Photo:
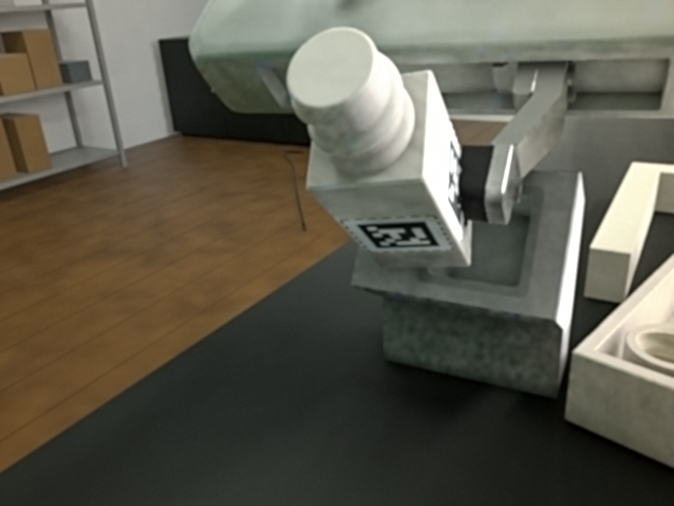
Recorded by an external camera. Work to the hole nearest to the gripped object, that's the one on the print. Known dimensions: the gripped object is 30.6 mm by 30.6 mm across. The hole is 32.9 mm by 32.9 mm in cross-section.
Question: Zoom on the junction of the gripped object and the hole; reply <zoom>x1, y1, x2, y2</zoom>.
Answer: <zoom>160, 0, 580, 420</zoom>
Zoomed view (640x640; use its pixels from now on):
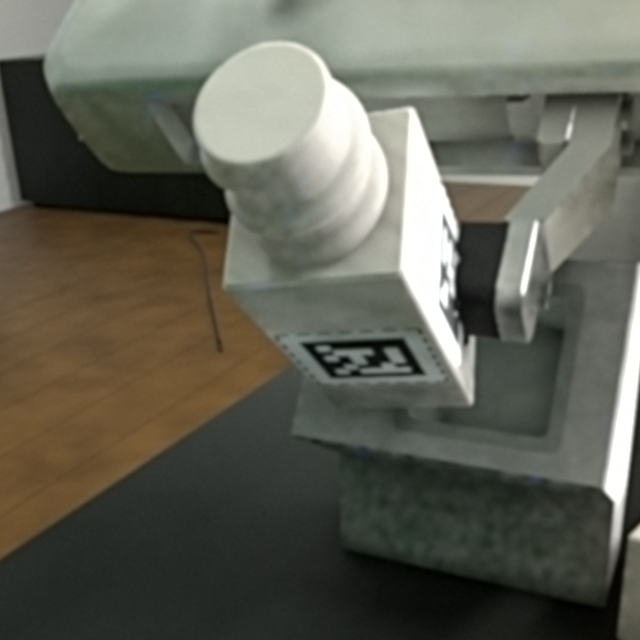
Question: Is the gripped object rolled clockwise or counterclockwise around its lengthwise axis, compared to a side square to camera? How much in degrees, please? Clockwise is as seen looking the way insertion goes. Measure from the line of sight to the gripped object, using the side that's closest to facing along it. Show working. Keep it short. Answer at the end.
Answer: Across its leading end, its midline runs from [341, 346] to [474, 340]
Square to the camera, that would run from [347, 378] to [465, 307]
So it's rolled about 31° clockwise
=> 31° clockwise
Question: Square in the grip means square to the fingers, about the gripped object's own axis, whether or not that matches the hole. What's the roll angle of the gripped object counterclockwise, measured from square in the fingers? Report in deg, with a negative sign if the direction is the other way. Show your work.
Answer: Across its leading end, its midline runs from [341, 346] to [474, 340]
Square in the fingers, that would run from [342, 337] to [473, 350]
So it's rolled about 8° counterclockwise
=> 8
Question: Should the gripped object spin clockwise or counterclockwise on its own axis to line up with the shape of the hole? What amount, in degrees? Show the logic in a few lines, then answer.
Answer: Across its leading end, its midline runs from [341, 346] to [474, 340]
Matched to the hole, that would run from [342, 336] to [473, 351]
So it's rolled about 10° counterclockwise
=> 10° clockwise
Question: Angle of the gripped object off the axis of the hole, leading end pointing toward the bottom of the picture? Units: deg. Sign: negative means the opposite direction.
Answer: 9
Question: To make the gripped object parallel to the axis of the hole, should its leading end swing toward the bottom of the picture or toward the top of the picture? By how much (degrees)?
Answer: 9° up
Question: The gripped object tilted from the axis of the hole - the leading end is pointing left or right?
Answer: left
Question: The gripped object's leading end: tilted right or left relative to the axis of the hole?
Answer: left
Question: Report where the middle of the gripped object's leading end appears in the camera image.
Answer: [406, 343]
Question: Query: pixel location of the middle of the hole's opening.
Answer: [486, 359]
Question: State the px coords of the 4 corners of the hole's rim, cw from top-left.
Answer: [431, 286], [569, 298], [546, 439], [406, 417]
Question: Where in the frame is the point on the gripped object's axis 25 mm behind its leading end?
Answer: [377, 296]
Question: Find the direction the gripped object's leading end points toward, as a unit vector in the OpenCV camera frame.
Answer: [0.36, 0.33, 0.87]
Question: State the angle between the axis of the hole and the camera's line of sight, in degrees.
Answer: 16
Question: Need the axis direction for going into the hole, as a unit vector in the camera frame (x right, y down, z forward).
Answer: [0.41, 0.19, 0.89]
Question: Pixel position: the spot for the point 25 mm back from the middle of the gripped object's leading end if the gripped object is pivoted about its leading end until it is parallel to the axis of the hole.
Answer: [371, 314]
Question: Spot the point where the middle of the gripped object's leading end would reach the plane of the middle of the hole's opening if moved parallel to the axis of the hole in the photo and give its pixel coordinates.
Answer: [429, 363]
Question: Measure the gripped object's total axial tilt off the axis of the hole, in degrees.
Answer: 9
